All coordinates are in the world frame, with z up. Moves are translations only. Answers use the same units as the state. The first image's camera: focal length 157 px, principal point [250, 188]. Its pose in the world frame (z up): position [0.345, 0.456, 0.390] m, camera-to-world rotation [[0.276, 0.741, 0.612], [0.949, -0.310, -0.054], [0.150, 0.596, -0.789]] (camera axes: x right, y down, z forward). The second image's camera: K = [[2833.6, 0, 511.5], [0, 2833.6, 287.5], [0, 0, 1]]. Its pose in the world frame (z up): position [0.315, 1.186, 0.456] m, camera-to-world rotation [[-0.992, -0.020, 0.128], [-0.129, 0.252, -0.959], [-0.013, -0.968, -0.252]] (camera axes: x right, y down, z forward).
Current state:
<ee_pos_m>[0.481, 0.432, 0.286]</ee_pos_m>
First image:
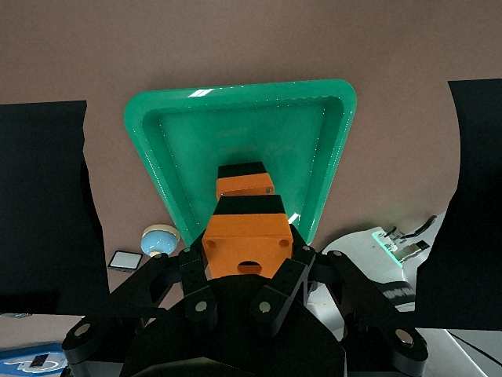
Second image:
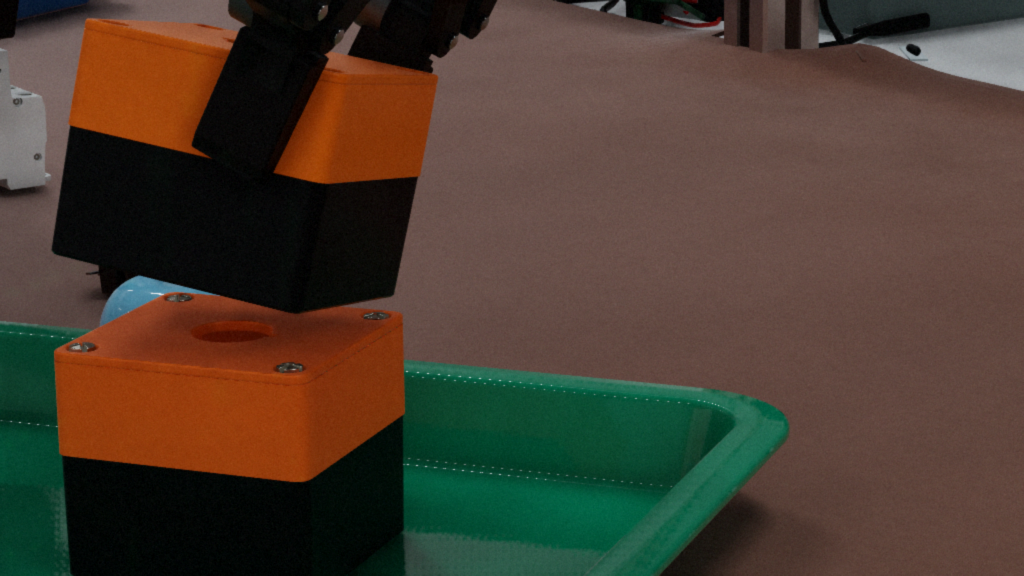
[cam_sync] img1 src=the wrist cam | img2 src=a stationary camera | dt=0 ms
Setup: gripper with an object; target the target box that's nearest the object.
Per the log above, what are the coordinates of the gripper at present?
[0.481, 0.432, 0.286]
